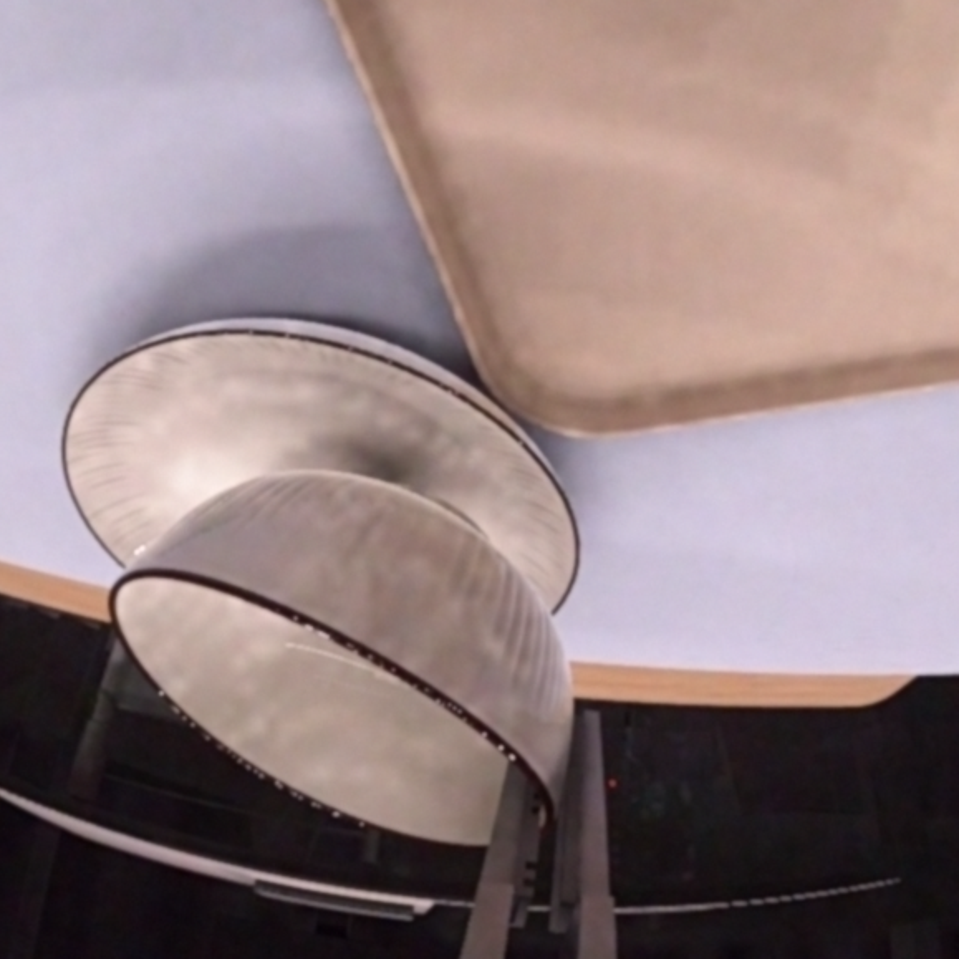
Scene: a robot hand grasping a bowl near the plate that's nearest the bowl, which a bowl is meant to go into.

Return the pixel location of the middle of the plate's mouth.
(305, 553)
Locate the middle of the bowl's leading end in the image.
(415, 553)
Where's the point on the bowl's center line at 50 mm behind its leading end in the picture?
(337, 696)
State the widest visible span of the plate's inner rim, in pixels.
525 px
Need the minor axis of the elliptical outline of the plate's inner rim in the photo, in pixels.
307 px
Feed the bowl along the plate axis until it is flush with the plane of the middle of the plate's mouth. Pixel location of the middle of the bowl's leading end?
(420, 525)
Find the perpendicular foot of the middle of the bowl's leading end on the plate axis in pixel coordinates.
(297, 579)
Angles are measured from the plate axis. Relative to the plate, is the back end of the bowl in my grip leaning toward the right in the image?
No
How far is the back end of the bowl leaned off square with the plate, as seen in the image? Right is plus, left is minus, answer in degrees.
-16°
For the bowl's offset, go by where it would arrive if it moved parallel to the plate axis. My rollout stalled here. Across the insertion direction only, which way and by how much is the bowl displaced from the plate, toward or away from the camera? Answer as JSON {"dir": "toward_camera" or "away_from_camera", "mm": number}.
{"dir": "toward_camera", "mm": 30.2}
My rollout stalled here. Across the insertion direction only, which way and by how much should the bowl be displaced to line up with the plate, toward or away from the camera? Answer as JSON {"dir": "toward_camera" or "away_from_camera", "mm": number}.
{"dir": "away_from_camera", "mm": 30.2}
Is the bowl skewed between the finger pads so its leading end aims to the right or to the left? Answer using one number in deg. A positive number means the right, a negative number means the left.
9
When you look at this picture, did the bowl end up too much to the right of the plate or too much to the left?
right
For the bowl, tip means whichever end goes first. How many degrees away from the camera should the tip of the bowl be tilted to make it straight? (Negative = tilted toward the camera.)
-2°
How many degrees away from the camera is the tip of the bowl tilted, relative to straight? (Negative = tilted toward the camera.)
2°
